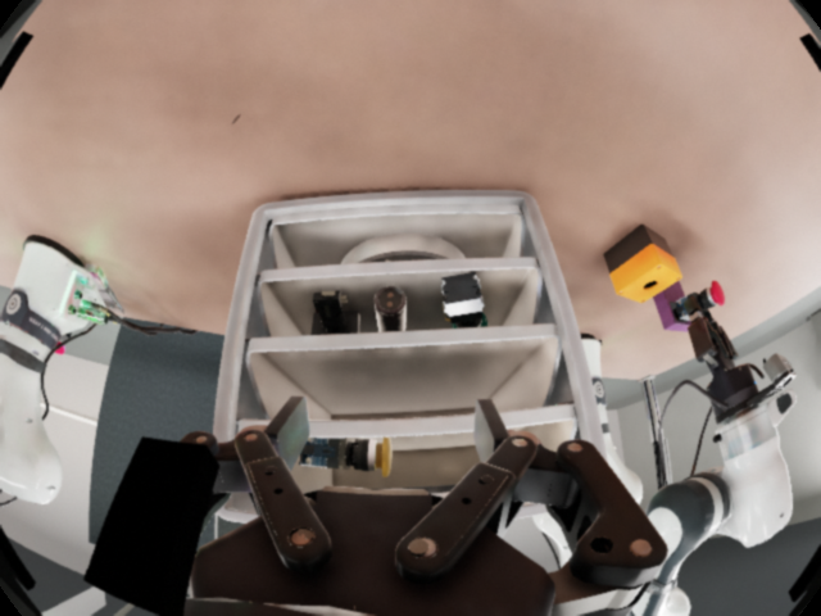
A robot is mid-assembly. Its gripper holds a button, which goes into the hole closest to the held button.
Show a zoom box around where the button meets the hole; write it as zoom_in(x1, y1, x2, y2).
zoom_in(650, 250, 780, 380)
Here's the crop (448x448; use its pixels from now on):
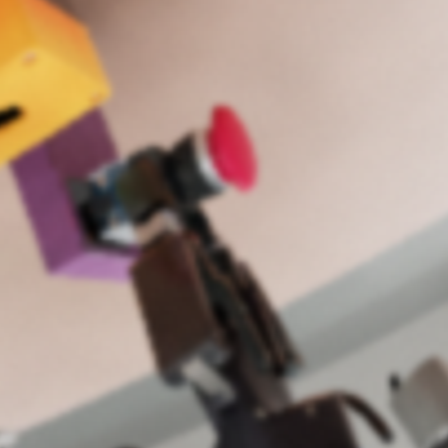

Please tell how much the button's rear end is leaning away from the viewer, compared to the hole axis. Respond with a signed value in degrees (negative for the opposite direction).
-2

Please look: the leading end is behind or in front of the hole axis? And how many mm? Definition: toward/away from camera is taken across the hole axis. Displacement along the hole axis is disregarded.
Unclear from this view: probably between 5.0 mm in front and 17.0 mm behind. A closer look or another angle would help.

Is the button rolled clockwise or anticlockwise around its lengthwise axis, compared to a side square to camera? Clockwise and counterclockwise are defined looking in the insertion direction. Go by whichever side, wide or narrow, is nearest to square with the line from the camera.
clockwise

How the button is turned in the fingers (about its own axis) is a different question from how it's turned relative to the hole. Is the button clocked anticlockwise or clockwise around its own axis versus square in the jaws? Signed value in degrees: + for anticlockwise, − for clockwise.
2

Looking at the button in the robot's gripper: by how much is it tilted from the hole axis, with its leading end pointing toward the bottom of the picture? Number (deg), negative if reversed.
-6

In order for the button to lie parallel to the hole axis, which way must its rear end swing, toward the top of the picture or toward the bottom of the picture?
up

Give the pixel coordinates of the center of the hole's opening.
(97, 213)

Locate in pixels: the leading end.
(105, 213)

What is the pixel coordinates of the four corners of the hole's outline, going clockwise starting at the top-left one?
(67, 180), (105, 188), (126, 246), (89, 240)

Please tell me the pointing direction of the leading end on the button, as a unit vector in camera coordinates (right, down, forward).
[-0.28, 0.37, 0.89]

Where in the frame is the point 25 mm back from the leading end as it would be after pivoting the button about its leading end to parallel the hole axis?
(145, 187)

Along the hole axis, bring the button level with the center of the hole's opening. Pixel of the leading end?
(102, 214)
